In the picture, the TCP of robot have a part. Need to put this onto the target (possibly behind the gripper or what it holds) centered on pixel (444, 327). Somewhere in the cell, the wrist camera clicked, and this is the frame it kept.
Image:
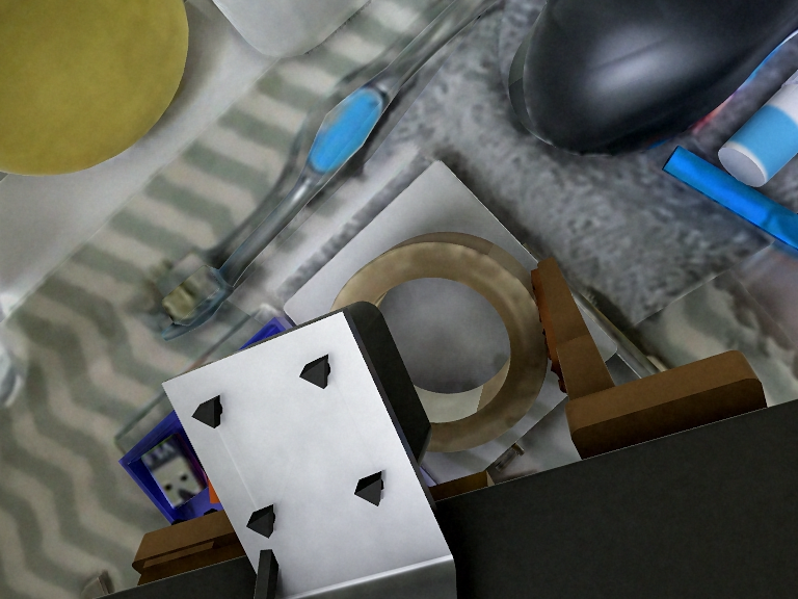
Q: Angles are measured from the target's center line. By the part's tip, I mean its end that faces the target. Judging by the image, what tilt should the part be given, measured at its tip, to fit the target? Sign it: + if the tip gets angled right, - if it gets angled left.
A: -6°
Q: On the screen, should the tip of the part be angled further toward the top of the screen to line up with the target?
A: No
